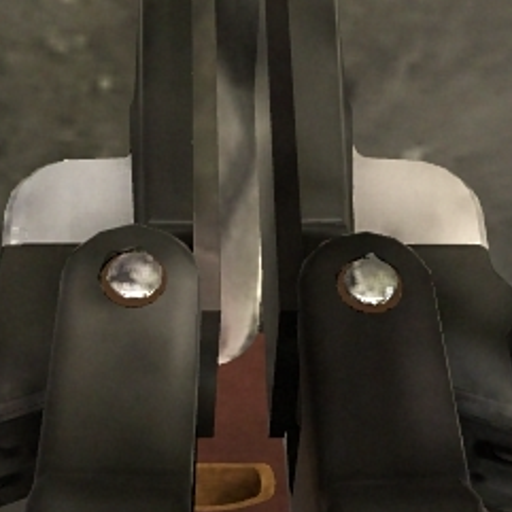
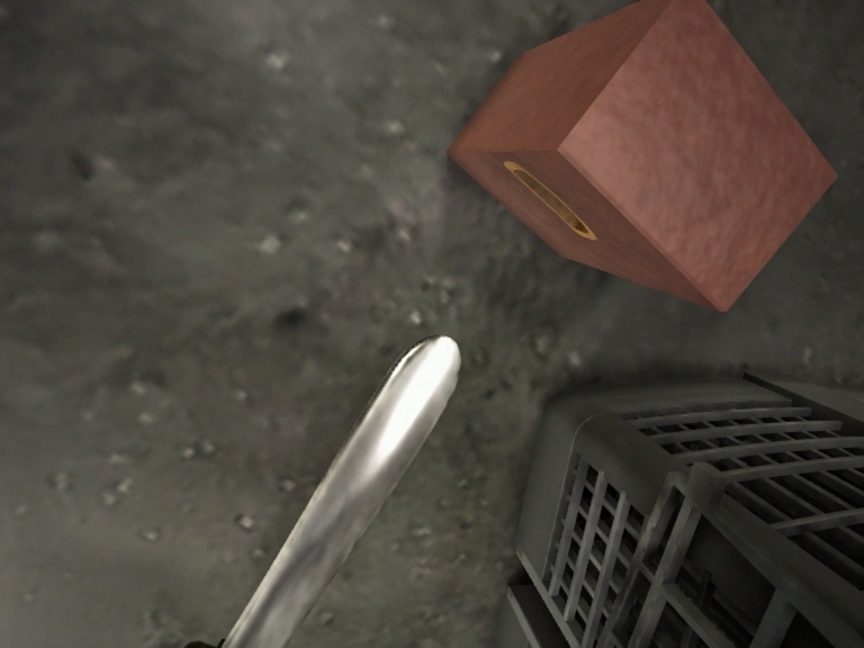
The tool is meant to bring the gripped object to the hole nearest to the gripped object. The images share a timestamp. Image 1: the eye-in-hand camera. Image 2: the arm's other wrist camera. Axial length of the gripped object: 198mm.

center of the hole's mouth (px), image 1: (205, 486)
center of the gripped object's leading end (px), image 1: (214, 358)
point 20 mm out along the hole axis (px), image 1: (210, 397)
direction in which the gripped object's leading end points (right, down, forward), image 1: [-0.06, 0.67, 0.74]
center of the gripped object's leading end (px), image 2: (450, 339)
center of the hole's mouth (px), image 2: (553, 202)
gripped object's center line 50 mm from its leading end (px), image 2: (285, 595)
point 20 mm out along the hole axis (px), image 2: (481, 293)
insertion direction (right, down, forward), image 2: [0.61, -0.79, -0.07]
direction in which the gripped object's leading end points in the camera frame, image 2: [0.54, -0.83, 0.13]
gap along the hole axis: 29.7 mm
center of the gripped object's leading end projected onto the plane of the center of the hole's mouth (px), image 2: (557, 202)
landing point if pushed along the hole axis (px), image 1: (206, 495)

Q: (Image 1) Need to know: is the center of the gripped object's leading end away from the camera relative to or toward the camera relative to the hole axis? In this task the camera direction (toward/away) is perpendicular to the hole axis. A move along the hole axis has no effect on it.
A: toward

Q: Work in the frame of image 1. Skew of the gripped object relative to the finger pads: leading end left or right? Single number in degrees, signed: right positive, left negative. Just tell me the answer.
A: -1

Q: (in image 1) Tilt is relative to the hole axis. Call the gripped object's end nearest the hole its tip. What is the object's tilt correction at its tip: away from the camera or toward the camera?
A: The tip needs 12° toward the camera.

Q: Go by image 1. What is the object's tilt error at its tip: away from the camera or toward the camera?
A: The tip is off by 12° away from the camera.

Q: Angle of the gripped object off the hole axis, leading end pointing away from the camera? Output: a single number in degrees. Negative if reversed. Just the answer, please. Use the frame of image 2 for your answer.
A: 11
